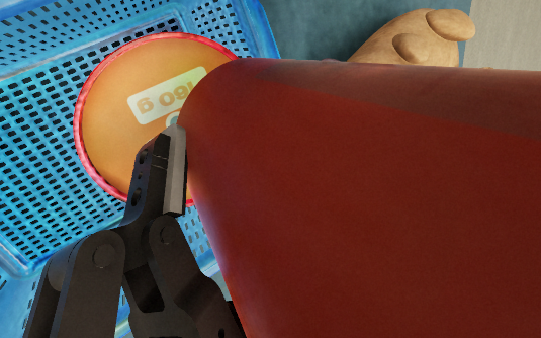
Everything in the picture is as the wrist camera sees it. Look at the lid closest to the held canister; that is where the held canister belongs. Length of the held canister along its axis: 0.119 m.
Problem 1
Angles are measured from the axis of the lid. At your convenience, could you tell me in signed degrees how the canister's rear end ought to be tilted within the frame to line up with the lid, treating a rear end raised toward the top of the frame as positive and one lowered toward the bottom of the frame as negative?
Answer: +5.9°

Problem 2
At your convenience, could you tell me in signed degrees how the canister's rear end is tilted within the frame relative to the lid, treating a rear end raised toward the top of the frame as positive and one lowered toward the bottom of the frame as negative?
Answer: -5.9°

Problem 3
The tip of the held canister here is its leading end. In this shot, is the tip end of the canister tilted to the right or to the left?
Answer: It's tilted to the left.

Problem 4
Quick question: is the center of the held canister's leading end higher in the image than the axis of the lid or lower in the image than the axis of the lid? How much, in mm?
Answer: 2.9 mm higher
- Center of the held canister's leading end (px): [242, 127]
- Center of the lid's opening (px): [180, 127]
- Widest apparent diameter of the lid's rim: 183 px
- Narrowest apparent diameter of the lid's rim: 167 px
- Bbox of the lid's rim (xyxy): [80, 38, 259, 207]
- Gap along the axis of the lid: 20.8 mm
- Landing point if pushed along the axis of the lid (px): [231, 118]
